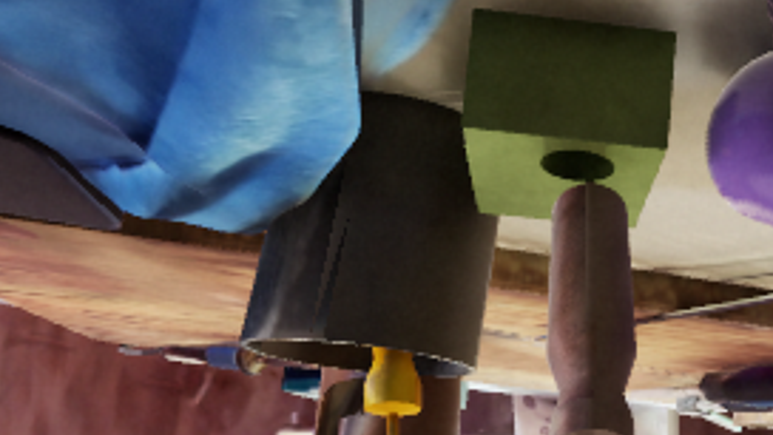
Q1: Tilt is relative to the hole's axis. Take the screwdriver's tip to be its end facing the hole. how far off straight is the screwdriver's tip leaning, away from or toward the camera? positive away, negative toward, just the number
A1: +35°

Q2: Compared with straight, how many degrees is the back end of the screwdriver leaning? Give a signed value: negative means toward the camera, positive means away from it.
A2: -35°

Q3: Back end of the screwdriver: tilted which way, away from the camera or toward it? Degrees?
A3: Toward the camera, 35°

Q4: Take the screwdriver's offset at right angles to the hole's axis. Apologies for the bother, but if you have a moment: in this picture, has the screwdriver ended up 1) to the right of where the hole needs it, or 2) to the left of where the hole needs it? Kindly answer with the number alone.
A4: 1

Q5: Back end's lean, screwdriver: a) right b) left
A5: a

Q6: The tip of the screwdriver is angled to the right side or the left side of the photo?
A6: It is angled to the left side.

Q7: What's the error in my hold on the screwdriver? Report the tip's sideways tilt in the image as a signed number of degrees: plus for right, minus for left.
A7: -3°
